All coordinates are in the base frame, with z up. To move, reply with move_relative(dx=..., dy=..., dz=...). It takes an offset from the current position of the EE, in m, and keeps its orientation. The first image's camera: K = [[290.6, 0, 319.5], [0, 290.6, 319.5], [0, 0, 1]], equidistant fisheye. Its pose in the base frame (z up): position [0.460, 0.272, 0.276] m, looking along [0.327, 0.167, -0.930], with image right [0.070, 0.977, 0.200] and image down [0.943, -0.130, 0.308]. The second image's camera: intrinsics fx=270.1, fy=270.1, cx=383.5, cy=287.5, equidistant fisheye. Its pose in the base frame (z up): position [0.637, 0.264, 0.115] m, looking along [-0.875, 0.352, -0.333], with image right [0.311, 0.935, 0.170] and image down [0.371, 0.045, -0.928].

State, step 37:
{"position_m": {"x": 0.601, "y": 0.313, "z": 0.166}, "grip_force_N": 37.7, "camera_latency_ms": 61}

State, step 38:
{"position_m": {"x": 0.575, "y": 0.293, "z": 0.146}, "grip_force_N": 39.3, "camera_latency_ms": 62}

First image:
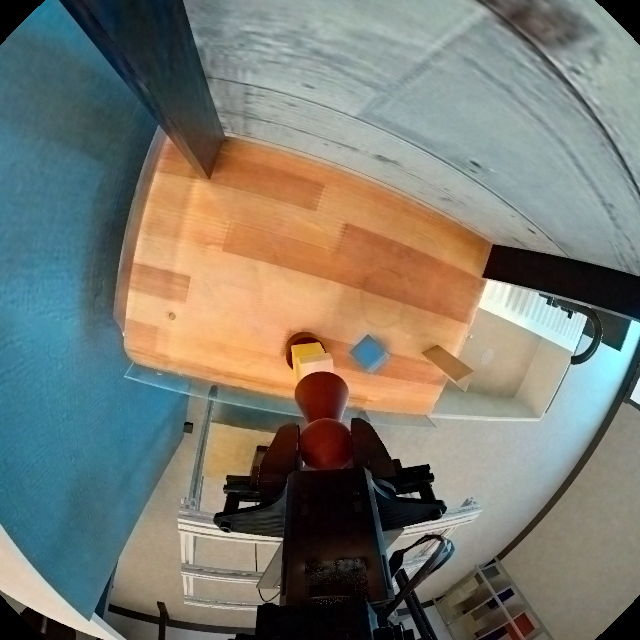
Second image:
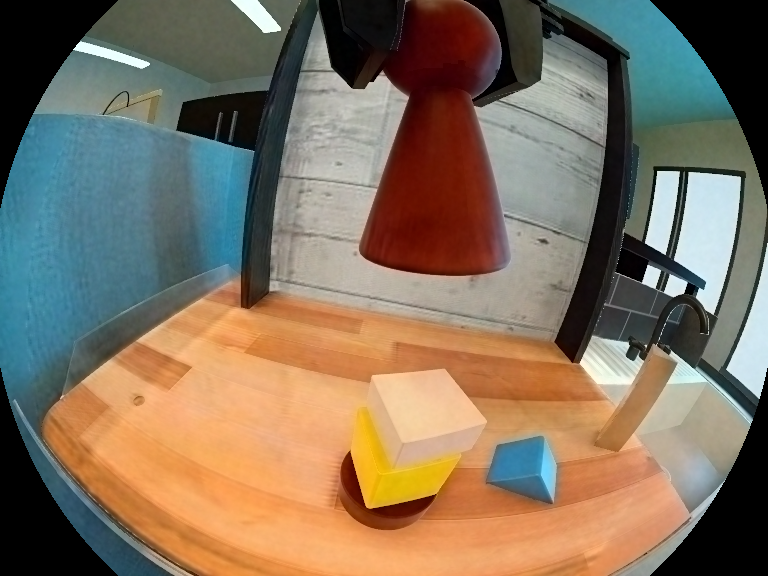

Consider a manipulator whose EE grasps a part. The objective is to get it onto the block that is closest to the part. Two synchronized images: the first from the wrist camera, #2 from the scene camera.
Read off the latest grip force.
39.3 N

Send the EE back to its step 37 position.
move_relative(dx=0.026, dy=0.020, dz=0.020)

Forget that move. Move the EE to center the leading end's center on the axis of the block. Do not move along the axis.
move_relative(dx=0.009, dy=0.005, dz=0.000)
